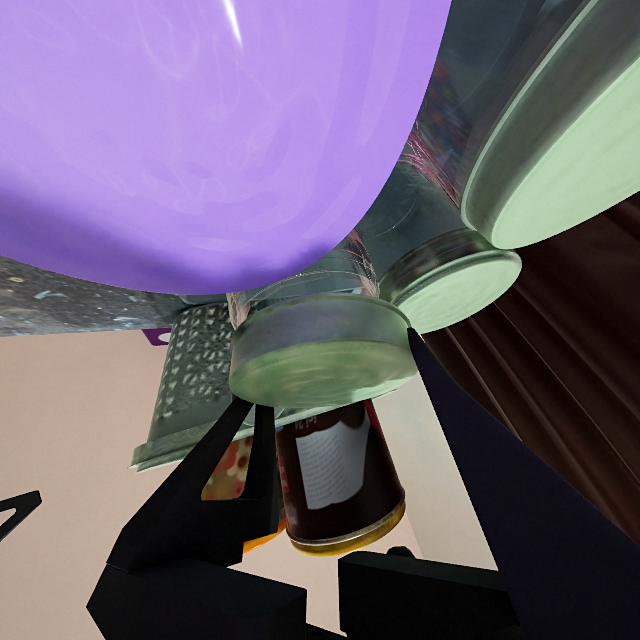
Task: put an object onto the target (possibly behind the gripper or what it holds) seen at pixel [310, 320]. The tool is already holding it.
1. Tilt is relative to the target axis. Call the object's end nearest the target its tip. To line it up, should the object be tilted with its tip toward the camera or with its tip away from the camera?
Tilt it 11.0° with its tip toward the camera.
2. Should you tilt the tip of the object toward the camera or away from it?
toward
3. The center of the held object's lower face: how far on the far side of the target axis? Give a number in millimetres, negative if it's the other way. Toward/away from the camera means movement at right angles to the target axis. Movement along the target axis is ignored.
-0.5
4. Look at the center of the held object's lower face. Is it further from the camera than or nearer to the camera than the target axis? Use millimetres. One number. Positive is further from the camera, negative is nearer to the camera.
-0.5
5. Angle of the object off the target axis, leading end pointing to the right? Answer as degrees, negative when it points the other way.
8.1
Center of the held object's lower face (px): [322, 352]
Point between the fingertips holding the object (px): [324, 359]
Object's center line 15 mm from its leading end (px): [325, 378]
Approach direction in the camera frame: [-0.25, -0.87, 0.42]
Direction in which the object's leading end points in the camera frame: [-0.10, -0.80, 0.59]
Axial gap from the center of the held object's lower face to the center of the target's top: 22.2 mm
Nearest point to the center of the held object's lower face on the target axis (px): [320, 353]
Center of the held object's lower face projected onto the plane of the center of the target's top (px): [313, 319]
